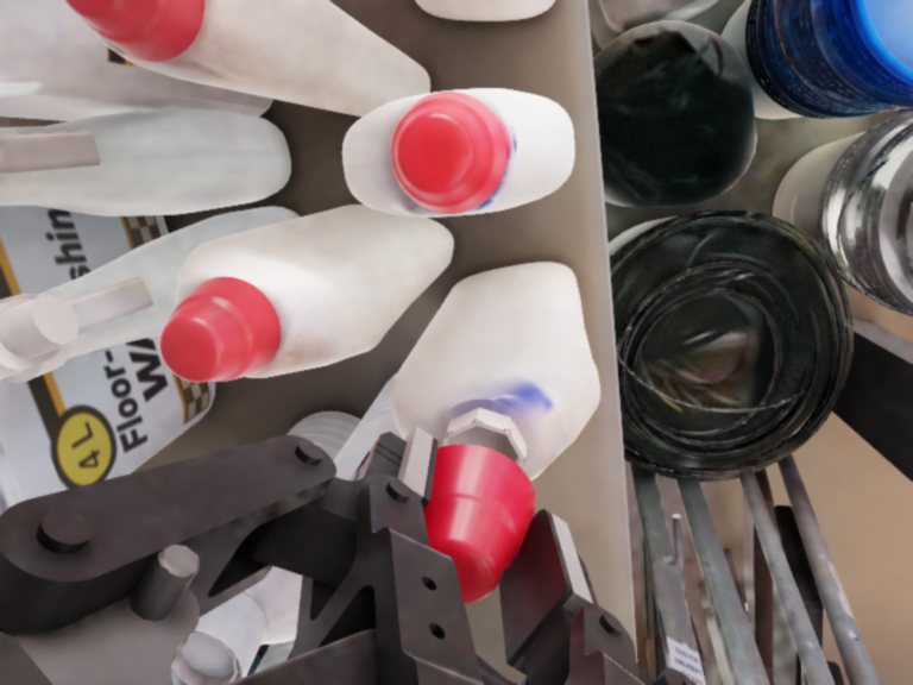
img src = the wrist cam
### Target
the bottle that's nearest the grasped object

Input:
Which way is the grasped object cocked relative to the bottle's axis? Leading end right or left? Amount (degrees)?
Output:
0°
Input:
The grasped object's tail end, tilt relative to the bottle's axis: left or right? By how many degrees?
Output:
0°
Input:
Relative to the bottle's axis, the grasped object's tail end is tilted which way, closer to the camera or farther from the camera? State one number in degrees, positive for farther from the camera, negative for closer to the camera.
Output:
11
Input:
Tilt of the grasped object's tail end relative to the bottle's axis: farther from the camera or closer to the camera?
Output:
Farther
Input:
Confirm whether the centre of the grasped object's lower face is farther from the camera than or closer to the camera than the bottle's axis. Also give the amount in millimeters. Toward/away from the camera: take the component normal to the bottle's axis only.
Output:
7.5 mm closer
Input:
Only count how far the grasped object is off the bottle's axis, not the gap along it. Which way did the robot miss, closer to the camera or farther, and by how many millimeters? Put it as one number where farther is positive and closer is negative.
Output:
-7.5 mm
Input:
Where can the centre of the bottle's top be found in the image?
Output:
[480, 463]
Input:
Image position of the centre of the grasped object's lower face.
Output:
[470, 495]
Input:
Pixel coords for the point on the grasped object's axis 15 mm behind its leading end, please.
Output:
[461, 535]
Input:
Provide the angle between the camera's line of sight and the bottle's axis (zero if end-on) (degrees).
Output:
28
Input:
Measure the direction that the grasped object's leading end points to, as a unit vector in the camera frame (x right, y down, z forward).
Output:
[0.16, -0.46, 0.87]
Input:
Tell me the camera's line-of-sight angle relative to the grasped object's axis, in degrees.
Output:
42
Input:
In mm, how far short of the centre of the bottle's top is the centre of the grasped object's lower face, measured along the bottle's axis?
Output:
33.3 mm
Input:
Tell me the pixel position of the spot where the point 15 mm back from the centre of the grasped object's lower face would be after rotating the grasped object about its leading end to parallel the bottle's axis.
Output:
[463, 526]
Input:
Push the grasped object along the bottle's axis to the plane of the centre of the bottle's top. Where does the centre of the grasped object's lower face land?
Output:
[481, 441]
